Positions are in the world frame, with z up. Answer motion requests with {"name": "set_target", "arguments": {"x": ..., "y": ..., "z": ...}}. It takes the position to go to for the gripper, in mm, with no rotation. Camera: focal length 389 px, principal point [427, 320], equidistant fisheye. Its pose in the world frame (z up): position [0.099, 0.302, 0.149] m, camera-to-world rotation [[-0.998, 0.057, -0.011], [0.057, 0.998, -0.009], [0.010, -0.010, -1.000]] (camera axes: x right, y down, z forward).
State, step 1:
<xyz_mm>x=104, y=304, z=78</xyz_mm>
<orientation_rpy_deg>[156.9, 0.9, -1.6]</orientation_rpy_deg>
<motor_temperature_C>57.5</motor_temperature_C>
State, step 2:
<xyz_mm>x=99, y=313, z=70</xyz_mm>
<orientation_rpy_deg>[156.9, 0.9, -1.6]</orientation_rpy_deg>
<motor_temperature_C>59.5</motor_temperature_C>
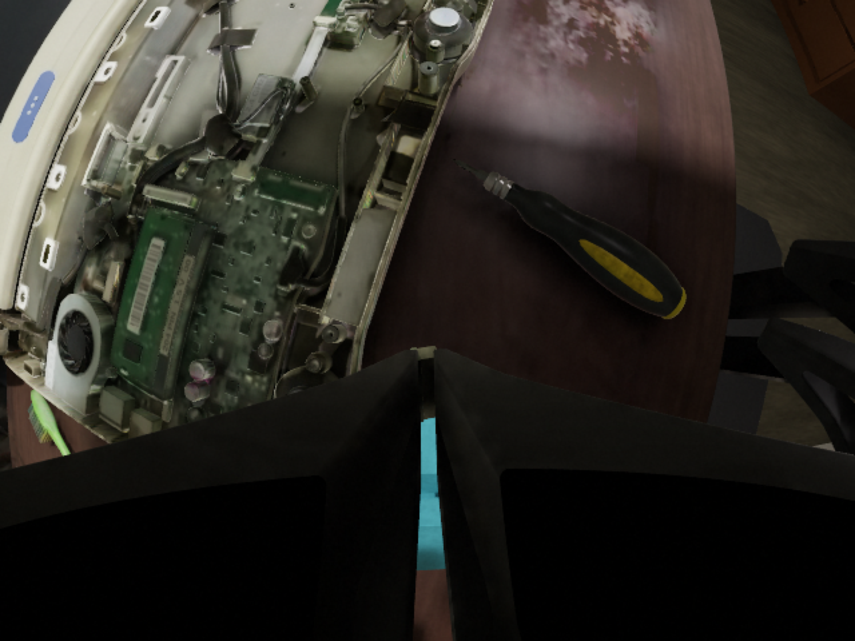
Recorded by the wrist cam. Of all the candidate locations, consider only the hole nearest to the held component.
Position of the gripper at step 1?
x=104, y=304, z=78

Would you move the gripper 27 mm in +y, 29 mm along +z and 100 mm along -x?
{"name": "set_target", "arguments": {"x": -1, "y": 340, "z": 99}}
